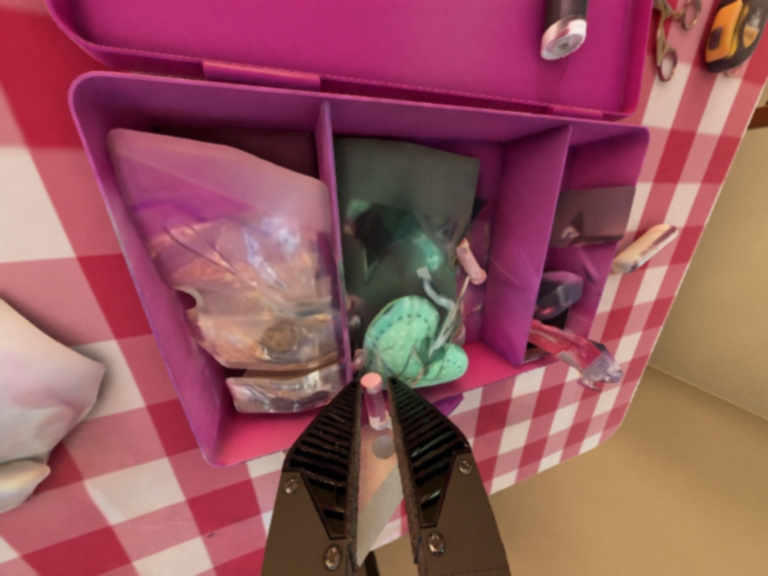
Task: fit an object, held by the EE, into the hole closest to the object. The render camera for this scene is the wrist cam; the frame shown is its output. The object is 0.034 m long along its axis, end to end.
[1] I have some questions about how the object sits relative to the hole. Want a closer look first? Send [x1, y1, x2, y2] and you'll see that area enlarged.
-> [320, 340, 450, 470]
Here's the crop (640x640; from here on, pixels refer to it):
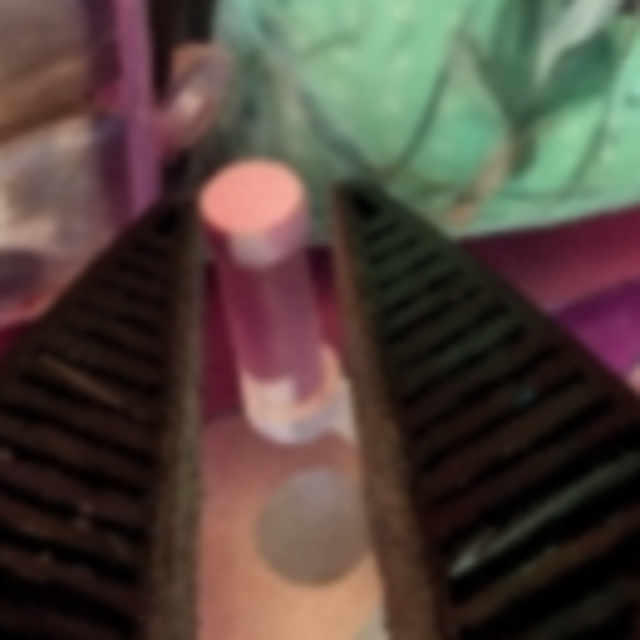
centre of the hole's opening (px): [315, 525]
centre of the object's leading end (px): [295, 403]
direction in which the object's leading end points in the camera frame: [0.10, 0.93, 0.36]
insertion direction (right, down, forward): [0.11, 0.92, 0.37]
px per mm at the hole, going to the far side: 7.6
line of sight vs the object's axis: 40.6°
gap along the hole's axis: 16.4 mm
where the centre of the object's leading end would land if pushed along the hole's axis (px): [310, 494]
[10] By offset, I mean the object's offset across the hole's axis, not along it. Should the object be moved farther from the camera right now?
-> No
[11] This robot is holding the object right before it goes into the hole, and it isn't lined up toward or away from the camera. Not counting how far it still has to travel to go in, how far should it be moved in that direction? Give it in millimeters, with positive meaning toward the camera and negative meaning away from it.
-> +4.3 mm
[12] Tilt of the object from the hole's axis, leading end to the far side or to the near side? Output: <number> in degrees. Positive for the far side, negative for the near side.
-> -0.6
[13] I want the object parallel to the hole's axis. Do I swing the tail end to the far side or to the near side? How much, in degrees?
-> near side, 0.6°
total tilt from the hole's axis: 0.8°
